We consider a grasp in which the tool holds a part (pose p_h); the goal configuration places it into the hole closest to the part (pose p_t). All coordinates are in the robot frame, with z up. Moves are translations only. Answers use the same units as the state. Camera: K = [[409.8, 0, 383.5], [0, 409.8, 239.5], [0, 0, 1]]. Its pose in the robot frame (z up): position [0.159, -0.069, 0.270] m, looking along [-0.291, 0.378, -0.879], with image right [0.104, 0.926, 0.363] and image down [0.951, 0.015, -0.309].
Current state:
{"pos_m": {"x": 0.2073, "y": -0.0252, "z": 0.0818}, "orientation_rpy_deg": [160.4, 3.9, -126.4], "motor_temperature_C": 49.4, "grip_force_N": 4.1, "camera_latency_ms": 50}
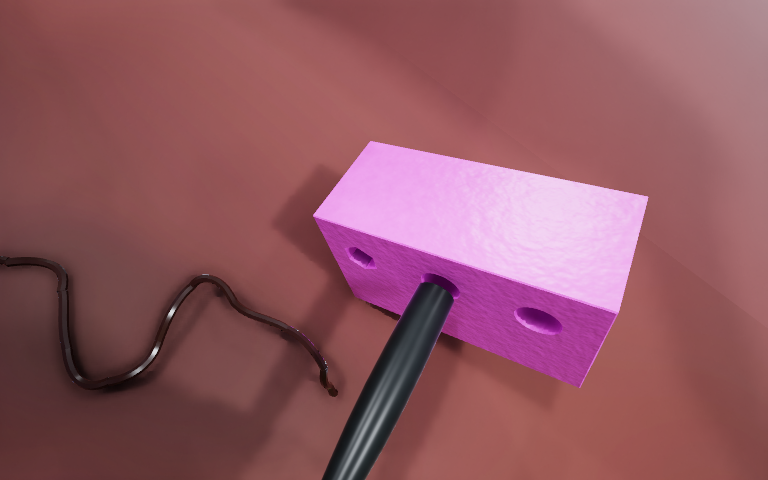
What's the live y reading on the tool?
-0.0252

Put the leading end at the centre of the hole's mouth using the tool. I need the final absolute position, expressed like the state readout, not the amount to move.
{"x": 0.2039, "y": -0.0216, "z": 0.0801}
